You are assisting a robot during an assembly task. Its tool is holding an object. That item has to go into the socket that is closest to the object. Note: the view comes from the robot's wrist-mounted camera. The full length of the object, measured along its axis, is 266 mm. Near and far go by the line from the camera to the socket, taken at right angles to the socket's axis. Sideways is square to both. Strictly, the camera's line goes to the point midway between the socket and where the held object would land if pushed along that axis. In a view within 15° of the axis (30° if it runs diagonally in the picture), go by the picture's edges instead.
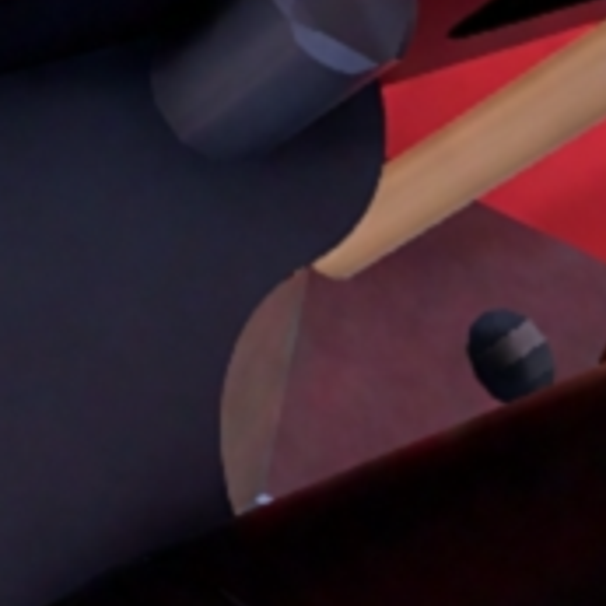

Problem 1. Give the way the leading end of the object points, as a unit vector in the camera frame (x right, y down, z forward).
[-0.57, 0.46, 0.68]
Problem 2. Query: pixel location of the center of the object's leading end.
(329, 245)
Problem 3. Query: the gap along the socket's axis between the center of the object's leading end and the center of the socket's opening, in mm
2.5 mm
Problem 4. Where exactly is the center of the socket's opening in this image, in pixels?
(511, 358)
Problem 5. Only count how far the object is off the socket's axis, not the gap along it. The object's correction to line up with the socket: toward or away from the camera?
Away
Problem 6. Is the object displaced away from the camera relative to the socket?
No
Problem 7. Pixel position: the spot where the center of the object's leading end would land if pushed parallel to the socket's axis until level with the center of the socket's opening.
(315, 257)
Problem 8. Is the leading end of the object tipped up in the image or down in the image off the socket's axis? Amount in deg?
up, 5°
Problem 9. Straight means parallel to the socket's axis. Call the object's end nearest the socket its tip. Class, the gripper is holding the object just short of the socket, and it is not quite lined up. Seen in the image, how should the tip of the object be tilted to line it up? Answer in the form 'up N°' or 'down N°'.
down 5°
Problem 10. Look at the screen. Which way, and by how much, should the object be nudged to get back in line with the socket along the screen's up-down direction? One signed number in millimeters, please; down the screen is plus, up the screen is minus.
+18.5 mm
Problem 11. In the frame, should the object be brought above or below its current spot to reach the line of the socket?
Below
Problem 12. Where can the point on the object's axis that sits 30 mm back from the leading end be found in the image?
(519, 124)
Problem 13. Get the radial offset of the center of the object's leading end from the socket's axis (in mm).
22.1 mm
